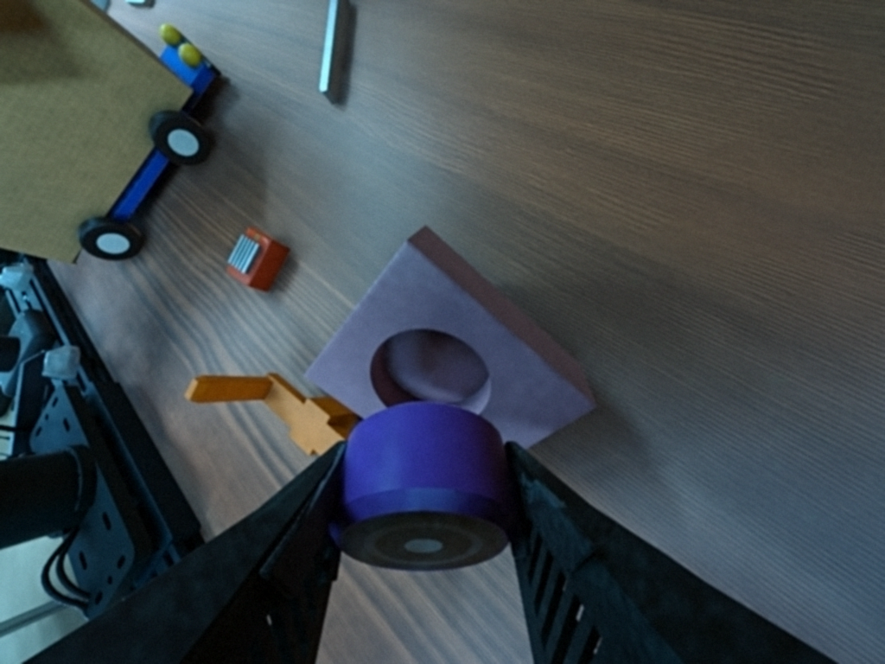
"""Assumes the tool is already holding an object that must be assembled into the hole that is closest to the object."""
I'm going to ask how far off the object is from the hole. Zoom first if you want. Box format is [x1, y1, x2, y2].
[300, 250, 600, 550]
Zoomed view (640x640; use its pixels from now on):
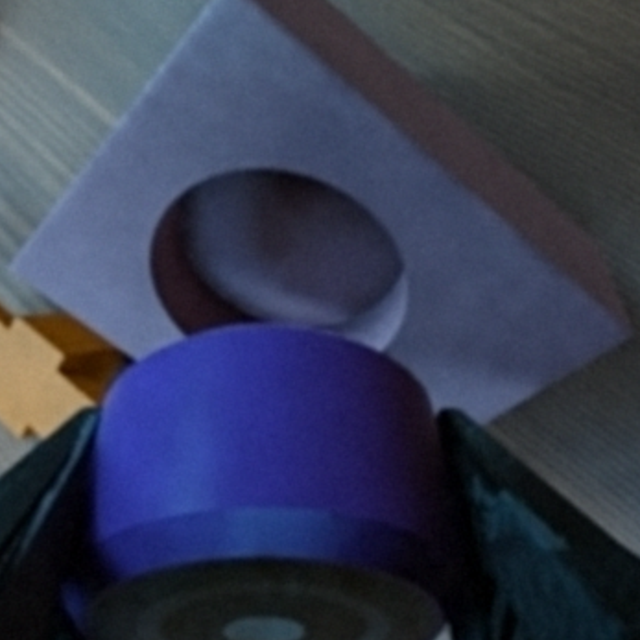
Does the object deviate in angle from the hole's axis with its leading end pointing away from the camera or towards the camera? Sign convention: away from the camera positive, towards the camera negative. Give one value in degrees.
-7
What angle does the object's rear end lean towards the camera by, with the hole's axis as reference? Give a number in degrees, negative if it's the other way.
-7
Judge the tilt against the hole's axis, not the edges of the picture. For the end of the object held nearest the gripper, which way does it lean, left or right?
right
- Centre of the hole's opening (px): (274, 284)
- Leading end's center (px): (270, 412)
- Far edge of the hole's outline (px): (249, 373)
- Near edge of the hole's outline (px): (306, 175)
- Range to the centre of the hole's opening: 12.2 cm
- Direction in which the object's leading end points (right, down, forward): [-0.02, -0.62, 0.78]
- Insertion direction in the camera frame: [0.17, -0.47, 0.87]
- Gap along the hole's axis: 28.8 mm
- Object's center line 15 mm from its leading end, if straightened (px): (244, 507)
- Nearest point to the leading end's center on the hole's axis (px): (233, 406)
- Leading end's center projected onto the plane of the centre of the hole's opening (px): (303, 288)
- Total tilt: 14°
